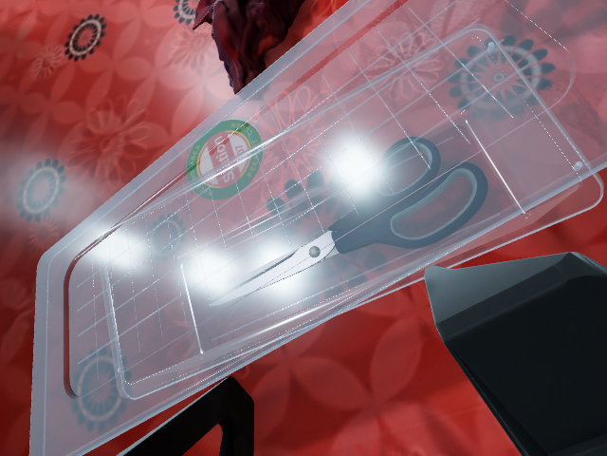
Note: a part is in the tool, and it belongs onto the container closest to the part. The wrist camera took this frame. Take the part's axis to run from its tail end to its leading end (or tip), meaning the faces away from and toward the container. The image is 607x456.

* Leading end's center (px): [250, 209]
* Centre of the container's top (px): [291, 218]
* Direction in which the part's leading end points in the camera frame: [0.50, 0.32, 0.81]
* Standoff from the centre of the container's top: 54.7 mm
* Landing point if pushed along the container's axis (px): [296, 237]
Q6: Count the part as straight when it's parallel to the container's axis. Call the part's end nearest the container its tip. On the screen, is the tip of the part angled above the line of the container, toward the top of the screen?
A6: No
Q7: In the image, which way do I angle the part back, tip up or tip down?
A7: Tip up
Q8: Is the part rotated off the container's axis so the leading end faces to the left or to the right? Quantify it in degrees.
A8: Right, 10°
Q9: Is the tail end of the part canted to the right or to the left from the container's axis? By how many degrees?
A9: Left, 10°
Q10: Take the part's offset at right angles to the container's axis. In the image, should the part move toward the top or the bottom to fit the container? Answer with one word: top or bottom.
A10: top
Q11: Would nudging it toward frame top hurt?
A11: No
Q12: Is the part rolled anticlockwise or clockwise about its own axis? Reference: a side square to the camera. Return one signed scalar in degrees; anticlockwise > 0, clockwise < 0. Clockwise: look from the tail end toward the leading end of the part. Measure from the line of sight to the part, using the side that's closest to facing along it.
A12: -32
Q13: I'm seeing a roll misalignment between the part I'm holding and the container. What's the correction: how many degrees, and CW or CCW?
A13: 4° CW
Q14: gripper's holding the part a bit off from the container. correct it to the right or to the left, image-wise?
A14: to the left
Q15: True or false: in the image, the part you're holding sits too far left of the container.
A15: False
